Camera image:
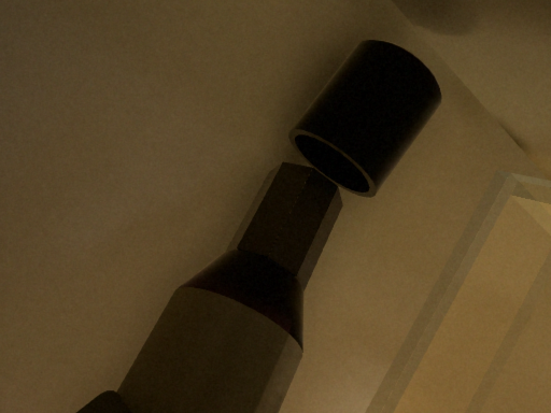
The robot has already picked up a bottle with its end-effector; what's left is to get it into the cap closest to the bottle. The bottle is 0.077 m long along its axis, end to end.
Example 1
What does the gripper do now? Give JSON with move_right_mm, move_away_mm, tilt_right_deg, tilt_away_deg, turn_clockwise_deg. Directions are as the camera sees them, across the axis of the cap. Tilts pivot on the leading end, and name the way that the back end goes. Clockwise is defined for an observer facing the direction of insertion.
{"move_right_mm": 1.2, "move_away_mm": -4.8, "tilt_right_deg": -9, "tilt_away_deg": 18, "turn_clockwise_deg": 0}
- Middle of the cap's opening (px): (331, 164)
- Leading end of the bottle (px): (305, 188)
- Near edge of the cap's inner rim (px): (340, 152)
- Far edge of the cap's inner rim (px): (323, 174)
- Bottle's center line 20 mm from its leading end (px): (264, 270)
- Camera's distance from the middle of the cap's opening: 11.6 cm
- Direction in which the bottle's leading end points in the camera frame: [0.41, -0.78, 0.47]
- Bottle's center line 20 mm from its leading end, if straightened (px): (246, 267)
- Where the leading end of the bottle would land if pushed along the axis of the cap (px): (322, 166)
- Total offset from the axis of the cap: 4.9 mm
